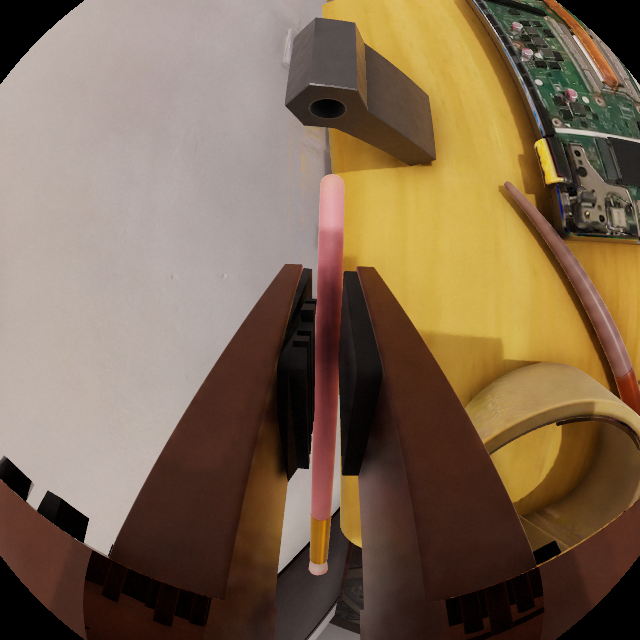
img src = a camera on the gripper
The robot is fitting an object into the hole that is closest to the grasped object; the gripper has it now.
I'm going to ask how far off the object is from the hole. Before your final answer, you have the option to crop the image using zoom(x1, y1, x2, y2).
zoom(200, 50, 470, 320)
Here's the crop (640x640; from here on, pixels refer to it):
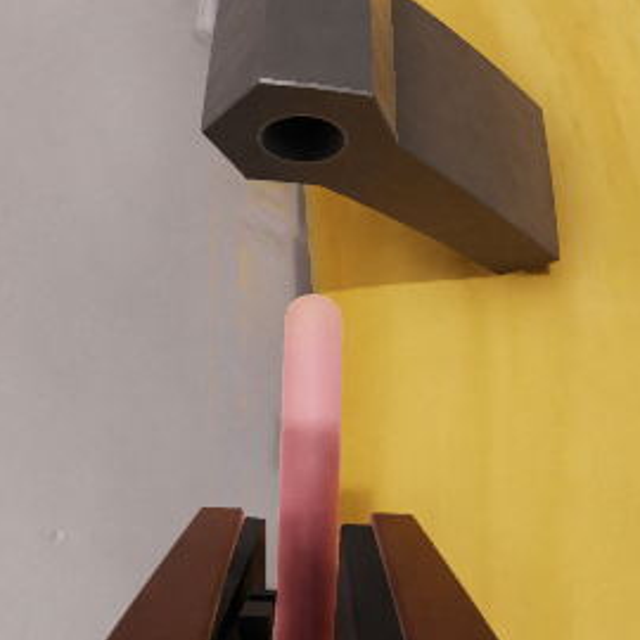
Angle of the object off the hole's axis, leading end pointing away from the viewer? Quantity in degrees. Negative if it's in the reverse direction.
+1
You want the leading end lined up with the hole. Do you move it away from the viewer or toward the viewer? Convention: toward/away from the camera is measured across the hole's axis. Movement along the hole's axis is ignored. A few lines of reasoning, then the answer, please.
Leading end at (314, 298), hole at (302, 140)
Gap along the axis ≈ 27.4 mm
Pushed straight in, it lands at (319, 126)
Its miss has a component of 14.5 px toward the viewer
Scale that way ≈ 4.11 px/mm
Offset = 14.5 / 4.11 = 3.5 mm
Answer: Away
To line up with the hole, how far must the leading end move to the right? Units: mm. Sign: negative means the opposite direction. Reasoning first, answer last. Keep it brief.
Leading end at (314, 298), hole at (302, 140)
Gap along the axis ≈ 27.4 mm
Pushed straight in, it lands at (319, 126)
Its miss has a component of 16.3 px to the right
Scale that way ≈ 7.43 px/mm
Offset = 16.3 / 7.43 = 2.2 mm
Answer: -2.2
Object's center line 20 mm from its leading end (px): (310, 457)
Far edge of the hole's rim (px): (302, 162)
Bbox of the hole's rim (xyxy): [260, 116, 344, 161]
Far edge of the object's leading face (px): (313, 308)
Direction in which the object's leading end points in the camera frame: [0.03, -0.99, -0.11]
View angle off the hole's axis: 53°
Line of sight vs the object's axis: 66°
